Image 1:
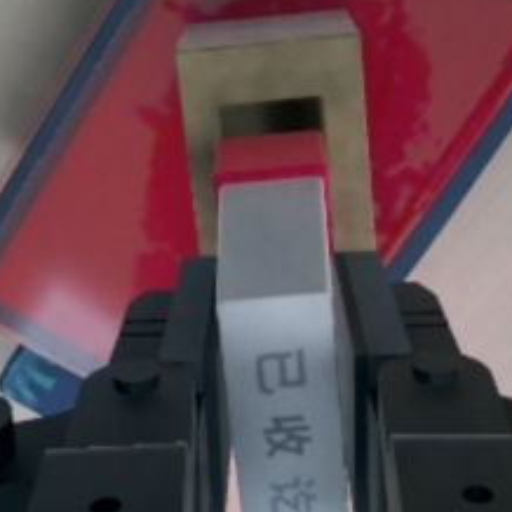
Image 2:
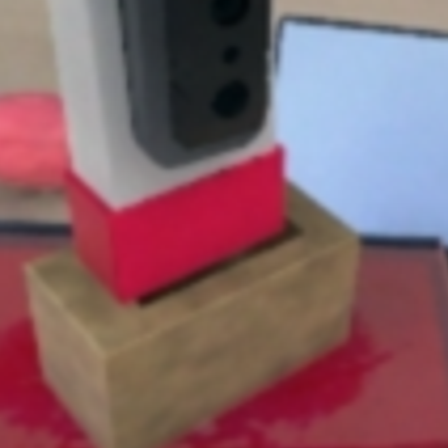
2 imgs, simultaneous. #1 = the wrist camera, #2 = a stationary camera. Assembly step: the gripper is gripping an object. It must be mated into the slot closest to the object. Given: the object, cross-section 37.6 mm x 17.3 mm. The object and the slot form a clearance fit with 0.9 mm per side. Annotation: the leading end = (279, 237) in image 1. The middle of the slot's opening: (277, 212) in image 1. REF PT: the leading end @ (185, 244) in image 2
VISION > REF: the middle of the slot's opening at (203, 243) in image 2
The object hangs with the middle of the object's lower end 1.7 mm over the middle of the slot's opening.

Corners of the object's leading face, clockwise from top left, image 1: (217, 138), (320, 128), (336, 331), (240, 340)
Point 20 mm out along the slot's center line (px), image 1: (279, 249)
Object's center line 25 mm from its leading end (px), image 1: (281, 295)
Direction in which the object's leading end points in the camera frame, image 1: [-0.02, -0.33, 0.95]
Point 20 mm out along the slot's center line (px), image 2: (202, 164)
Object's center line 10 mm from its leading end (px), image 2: (182, 205)
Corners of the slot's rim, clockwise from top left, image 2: (90, 255), (254, 190), (306, 233), (141, 308)
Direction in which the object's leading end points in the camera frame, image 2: [-0.12, 0.80, 0.59]
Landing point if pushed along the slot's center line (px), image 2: (185, 250)
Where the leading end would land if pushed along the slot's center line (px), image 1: (278, 234)

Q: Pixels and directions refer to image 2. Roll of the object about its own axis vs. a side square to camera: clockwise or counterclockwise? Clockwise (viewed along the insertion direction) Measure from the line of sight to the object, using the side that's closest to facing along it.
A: Counterclockwise

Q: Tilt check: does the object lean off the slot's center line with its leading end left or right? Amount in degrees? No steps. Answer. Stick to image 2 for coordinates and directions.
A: 2° right

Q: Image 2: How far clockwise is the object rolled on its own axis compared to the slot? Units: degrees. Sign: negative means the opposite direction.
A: 0

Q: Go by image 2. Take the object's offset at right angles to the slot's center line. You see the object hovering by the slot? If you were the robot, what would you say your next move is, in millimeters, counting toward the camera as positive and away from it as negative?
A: -2 mm

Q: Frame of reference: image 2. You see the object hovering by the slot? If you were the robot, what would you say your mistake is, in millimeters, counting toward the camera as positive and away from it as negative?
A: +2 mm

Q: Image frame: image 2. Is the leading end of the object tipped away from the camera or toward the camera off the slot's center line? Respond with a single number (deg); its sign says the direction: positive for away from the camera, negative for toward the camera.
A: 1

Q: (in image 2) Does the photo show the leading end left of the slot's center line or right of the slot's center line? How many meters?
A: 0.004 m left

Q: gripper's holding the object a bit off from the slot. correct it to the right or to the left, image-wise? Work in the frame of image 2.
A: to the right

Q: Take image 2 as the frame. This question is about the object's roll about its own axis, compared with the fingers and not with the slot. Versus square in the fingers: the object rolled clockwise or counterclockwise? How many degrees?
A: 4° counterclockwise
